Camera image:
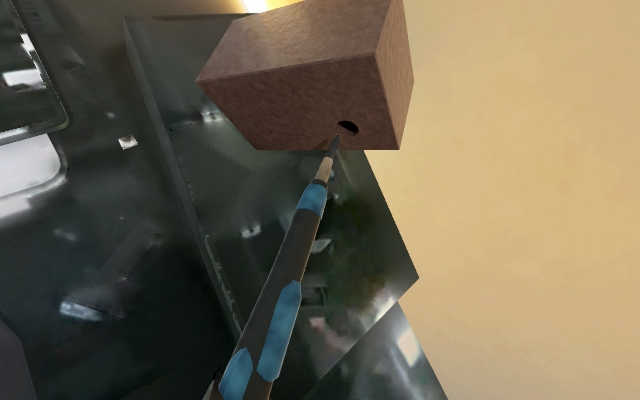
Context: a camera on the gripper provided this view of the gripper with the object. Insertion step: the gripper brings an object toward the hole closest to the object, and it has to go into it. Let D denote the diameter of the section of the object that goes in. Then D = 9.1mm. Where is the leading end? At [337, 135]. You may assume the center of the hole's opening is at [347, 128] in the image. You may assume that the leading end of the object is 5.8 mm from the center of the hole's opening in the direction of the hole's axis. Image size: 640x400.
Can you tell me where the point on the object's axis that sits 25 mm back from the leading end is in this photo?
[322, 175]
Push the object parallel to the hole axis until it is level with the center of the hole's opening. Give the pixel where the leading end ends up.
[340, 126]
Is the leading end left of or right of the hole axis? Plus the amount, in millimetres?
3.7 mm left
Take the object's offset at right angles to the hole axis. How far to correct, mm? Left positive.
-3.7 mm
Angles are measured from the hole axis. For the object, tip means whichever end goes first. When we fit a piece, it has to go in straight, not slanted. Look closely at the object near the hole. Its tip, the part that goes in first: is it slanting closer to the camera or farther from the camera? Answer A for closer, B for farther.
B
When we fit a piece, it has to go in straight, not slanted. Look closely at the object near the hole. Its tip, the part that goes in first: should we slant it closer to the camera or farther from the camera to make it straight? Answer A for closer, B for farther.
A
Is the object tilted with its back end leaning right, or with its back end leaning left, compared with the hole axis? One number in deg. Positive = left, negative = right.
1
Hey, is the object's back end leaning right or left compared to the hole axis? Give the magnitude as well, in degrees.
1° left
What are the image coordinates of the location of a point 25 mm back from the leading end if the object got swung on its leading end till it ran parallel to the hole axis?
[323, 178]
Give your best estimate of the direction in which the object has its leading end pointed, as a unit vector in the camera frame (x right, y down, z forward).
[0.29, -0.83, 0.48]
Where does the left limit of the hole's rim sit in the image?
[336, 125]
